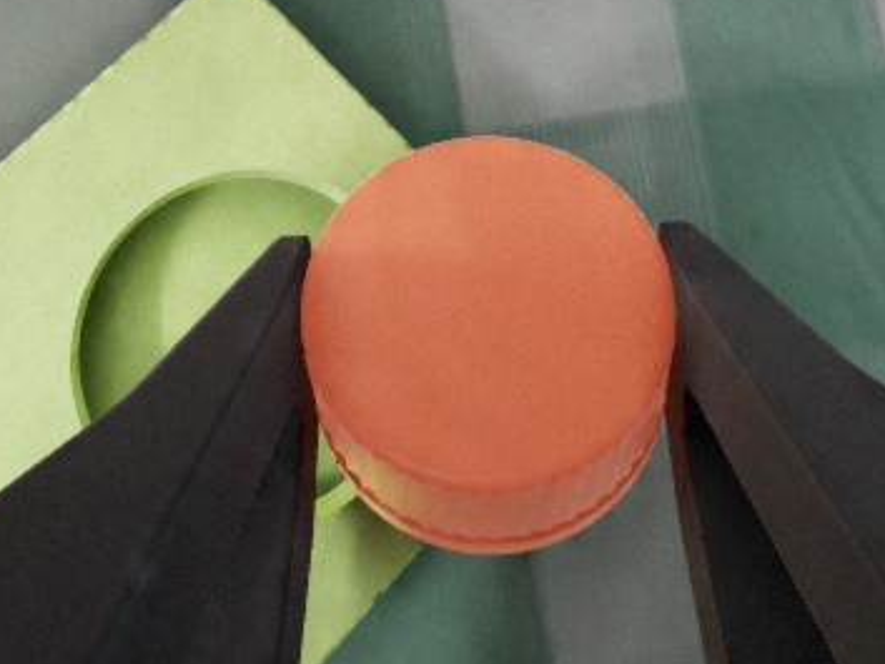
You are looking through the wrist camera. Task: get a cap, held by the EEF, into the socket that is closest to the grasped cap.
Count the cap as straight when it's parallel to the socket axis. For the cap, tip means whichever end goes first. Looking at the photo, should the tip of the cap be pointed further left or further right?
It should be pointed further left.
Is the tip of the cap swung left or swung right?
It's swung right.
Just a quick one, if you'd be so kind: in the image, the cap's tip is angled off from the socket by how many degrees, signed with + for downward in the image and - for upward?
+24°
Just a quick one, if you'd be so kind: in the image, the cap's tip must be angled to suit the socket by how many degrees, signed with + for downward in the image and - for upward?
-24°
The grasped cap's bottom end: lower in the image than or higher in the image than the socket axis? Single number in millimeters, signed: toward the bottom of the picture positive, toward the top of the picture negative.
+2
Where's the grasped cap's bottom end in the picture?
[489, 367]
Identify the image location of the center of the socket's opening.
[254, 346]
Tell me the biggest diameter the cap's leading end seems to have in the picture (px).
350
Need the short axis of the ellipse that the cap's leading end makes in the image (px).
342
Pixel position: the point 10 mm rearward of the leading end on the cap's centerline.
[487, 324]
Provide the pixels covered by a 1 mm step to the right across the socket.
10.3
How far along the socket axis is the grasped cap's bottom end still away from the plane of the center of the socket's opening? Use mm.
Unclear from nearly end-on: probably 5 to 19 mm. A side view would settle it.
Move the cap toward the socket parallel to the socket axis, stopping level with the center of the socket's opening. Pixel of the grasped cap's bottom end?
[469, 362]
